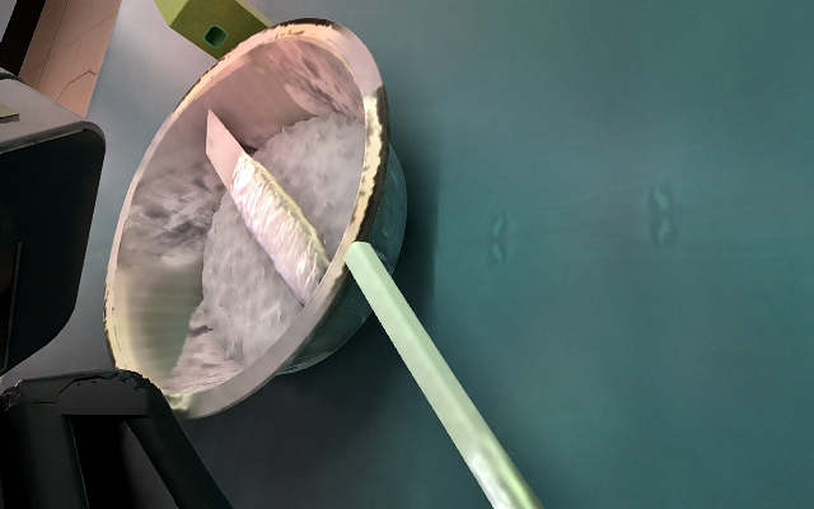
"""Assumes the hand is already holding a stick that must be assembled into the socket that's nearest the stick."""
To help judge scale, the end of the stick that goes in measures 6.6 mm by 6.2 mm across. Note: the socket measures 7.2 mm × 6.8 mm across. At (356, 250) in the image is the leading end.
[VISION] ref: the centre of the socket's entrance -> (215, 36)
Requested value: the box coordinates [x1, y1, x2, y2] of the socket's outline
[205, 26, 225, 46]
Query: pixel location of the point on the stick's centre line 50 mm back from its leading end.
(468, 418)
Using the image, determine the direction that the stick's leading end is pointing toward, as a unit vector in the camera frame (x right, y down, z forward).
[-0.48, -0.64, 0.61]
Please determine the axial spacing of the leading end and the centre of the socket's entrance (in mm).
143.3 mm
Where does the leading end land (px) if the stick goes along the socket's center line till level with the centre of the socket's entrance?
(206, 23)
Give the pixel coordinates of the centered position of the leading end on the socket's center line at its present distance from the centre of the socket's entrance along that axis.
(365, 263)
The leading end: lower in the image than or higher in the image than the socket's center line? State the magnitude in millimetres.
Higher, 5.7 mm
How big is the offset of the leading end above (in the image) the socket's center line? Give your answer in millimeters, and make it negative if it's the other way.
5.7
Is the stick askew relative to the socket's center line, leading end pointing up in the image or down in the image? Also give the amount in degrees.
0°
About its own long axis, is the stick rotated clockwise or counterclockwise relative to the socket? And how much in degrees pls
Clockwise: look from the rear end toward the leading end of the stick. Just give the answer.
Counterclockwise, 16°
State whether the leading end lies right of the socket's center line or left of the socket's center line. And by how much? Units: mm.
Left, 2.2 mm
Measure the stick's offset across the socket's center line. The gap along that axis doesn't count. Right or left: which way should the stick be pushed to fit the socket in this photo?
It should be pushed to the right.
